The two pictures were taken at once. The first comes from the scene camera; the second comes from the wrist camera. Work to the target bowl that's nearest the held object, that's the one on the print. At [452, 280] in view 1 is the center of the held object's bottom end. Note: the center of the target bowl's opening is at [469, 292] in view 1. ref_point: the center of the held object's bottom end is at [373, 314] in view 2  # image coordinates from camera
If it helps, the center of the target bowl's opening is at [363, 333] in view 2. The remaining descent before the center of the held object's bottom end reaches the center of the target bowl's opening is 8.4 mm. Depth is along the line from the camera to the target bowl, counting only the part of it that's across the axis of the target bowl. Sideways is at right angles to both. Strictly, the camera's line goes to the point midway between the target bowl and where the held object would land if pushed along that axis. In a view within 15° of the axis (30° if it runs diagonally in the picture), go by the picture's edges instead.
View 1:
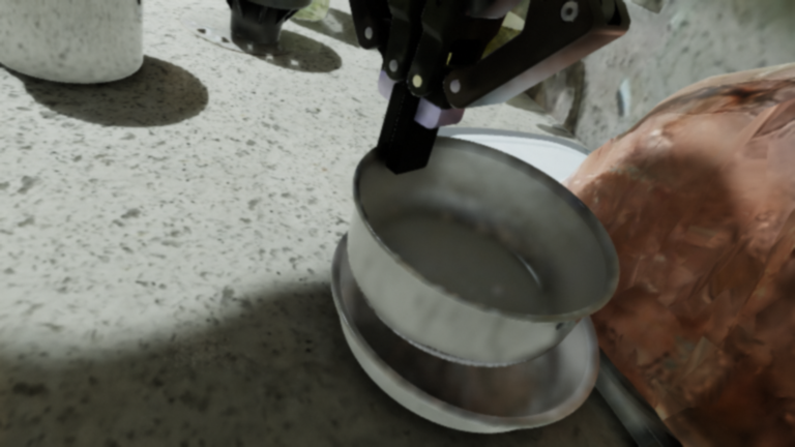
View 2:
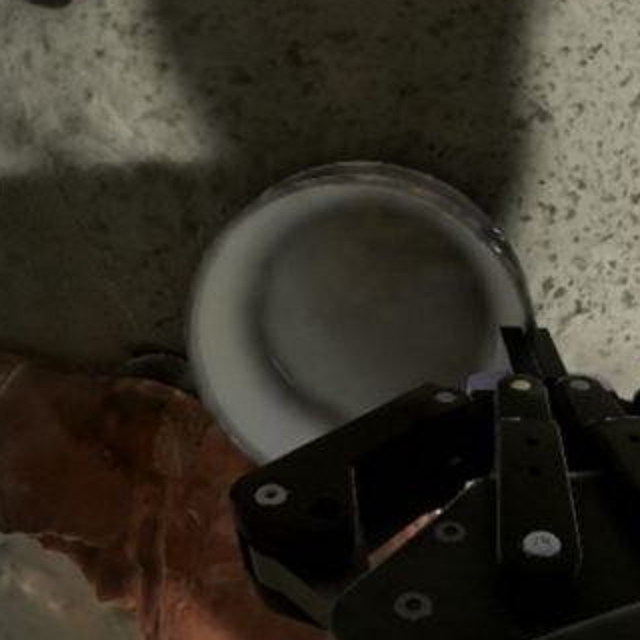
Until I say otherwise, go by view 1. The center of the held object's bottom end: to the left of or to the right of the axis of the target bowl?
Left
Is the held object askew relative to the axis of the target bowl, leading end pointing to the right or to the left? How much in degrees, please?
Right, 1°
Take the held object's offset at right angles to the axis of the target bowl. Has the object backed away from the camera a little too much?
No
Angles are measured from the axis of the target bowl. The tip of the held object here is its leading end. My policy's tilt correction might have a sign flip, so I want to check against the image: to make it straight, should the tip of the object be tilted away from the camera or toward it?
The tip should be tilted toward the camera.
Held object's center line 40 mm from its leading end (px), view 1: [486, 213]
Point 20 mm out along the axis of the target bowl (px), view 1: [486, 262]
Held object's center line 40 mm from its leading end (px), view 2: [354, 359]
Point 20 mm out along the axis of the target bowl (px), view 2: [354, 355]
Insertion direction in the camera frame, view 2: [0.04, -0.28, 0.96]
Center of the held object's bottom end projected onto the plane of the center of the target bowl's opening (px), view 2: [376, 306]
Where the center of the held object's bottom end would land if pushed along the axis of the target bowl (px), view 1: [446, 292]
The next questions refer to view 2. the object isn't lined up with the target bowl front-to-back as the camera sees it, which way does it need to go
back, away from the camera
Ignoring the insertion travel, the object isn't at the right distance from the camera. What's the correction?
Move it farther from the camera.
